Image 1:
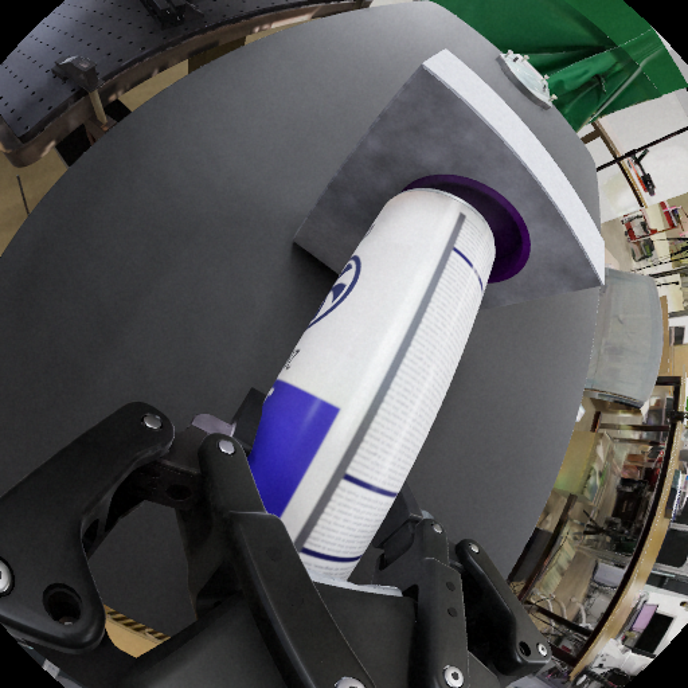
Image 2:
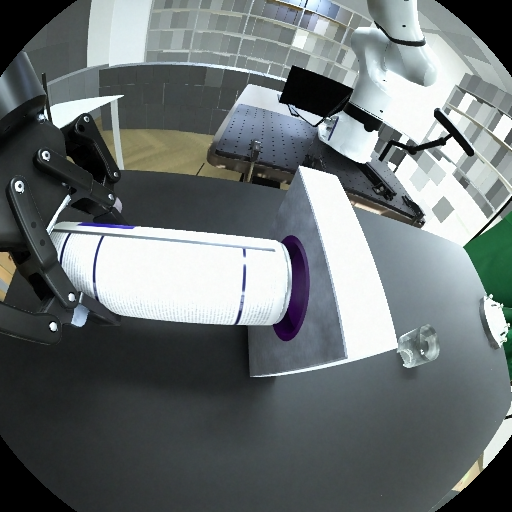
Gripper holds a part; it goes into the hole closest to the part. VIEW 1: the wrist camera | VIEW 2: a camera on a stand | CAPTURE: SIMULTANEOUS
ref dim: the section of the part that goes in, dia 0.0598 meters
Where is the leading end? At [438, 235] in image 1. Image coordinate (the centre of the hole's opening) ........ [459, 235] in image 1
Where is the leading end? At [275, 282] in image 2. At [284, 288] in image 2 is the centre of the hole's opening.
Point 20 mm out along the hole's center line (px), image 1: [447, 264]
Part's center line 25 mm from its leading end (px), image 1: [421, 271]
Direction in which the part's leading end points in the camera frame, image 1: [0.47, -0.84, 0.28]
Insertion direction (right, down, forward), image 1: [0.48, -0.83, 0.27]
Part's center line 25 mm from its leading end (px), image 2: [241, 280]
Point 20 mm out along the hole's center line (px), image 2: [255, 286]
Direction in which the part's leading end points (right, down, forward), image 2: [0.96, 0.09, 0.25]
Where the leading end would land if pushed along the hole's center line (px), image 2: [279, 283]
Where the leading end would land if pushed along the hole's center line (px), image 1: [440, 230]
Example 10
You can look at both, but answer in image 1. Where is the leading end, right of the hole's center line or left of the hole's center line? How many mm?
10 mm left
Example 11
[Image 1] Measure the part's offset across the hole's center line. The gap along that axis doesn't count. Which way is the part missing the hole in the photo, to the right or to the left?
It's missing it to the left.
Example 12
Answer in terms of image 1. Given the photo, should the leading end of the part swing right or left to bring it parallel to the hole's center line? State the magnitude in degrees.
1° right
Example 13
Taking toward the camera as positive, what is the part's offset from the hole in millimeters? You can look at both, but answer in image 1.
-3 mm
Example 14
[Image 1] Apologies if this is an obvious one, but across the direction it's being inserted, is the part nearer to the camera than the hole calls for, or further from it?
further
